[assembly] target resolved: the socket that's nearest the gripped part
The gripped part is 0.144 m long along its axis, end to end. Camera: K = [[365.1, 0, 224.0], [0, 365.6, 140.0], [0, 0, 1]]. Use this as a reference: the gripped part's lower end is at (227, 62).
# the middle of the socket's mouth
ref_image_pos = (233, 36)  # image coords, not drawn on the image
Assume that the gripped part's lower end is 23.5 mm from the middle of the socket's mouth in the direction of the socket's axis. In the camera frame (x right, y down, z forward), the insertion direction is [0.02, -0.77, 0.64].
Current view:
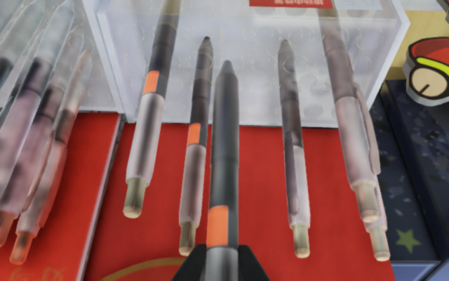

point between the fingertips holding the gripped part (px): (222, 259)
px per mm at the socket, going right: 2.0
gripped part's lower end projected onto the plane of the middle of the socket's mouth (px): (228, 32)
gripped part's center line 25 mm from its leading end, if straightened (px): (226, 99)
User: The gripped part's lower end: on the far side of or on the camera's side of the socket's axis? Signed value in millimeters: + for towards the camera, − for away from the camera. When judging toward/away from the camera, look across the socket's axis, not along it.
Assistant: 2.3
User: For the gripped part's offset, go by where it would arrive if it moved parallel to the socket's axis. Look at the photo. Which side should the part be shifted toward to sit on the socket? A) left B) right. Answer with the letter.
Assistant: B
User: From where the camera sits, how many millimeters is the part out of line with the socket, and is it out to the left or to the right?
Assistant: 2.6 mm, to the left
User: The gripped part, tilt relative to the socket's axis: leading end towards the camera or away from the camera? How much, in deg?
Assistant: 1.3 deg towards
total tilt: 1.3 deg
